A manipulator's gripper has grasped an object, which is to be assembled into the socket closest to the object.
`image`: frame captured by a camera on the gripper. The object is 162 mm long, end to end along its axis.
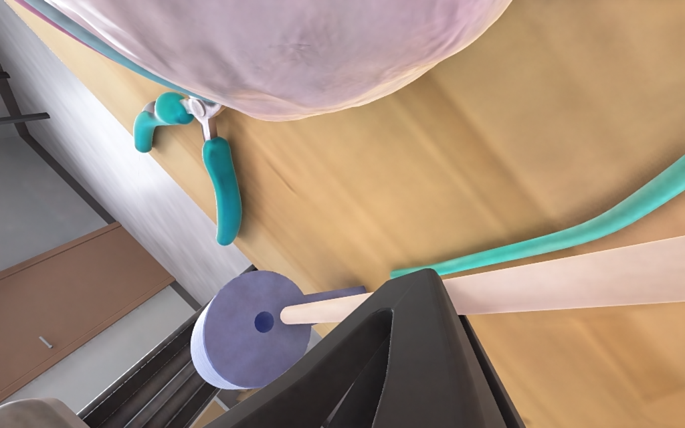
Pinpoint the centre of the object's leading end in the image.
x=285, y=315
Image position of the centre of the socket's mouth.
x=264, y=321
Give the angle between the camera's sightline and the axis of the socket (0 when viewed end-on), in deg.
21 degrees
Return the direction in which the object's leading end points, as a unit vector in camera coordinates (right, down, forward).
[-0.60, 0.36, 0.71]
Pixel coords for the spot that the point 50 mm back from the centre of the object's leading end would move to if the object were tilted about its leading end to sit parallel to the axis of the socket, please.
x=344, y=283
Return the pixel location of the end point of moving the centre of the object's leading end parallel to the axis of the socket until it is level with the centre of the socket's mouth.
x=277, y=319
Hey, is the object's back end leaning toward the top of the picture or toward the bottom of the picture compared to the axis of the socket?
Down
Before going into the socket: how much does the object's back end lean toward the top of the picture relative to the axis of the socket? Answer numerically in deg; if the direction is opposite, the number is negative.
-9
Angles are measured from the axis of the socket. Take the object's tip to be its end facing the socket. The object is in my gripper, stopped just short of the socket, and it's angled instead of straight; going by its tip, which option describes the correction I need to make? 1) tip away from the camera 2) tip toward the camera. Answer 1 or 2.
2
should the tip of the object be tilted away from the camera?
no
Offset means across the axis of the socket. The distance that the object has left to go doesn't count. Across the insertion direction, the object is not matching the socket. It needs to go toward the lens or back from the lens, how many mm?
Toward the lens, 6.3 mm.
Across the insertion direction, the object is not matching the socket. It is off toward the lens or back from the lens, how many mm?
Back from the lens, 6.3 mm.
